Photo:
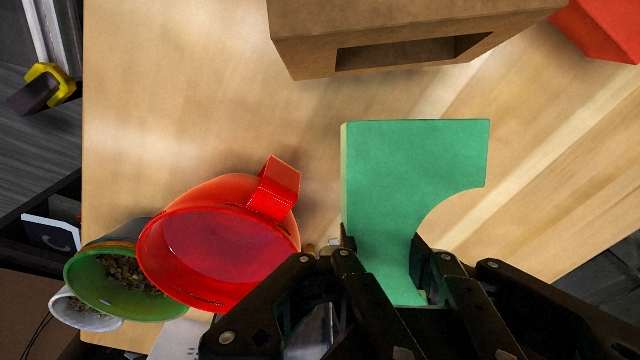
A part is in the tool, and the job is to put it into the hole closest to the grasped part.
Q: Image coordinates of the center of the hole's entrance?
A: (402, 54)
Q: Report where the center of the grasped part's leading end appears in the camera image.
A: (406, 121)
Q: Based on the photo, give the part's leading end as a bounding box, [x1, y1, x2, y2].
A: [340, 117, 491, 124]
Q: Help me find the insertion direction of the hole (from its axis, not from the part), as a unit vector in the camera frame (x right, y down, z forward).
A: [-0.09, -0.99, -0.13]
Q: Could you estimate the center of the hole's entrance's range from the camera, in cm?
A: 16.7 cm
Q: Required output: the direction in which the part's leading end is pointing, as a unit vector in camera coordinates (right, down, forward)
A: [-0.02, -0.99, -0.15]
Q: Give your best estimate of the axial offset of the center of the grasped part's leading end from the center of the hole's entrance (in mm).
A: 37
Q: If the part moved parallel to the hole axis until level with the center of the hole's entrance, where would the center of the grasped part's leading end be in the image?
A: (403, 55)
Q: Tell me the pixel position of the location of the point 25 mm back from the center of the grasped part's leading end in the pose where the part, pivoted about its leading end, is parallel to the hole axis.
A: (408, 163)
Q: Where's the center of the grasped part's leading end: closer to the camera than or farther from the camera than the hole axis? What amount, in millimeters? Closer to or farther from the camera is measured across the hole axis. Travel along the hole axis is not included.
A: 2 mm farther
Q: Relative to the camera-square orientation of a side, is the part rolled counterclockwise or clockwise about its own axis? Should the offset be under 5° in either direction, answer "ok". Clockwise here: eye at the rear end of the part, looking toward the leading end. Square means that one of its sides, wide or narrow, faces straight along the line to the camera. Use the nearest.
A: clockwise
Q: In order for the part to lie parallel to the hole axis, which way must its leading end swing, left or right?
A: left
